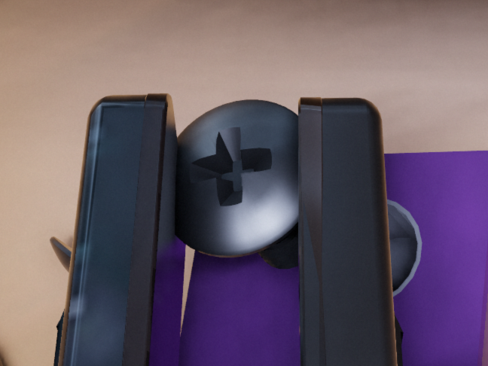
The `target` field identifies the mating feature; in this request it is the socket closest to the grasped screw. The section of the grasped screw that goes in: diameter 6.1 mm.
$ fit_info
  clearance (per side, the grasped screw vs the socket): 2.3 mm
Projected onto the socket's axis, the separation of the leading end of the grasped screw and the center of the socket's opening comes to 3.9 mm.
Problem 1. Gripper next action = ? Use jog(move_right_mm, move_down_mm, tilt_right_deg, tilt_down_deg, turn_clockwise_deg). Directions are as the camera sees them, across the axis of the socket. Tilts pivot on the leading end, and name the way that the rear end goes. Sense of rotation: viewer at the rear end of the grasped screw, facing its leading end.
jog(6.4, 0.4, -6, 2, 0)
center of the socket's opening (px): (365, 251)
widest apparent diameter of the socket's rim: 107 px
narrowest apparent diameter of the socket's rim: 95 px
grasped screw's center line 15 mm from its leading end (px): (242, 181)
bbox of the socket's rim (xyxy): [315, 201, 417, 302]
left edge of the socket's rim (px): (315, 258)
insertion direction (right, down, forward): [0.40, 0.36, 0.84]
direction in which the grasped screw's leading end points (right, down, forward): [0.31, 0.40, 0.86]
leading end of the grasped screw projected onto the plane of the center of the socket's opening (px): (306, 256)
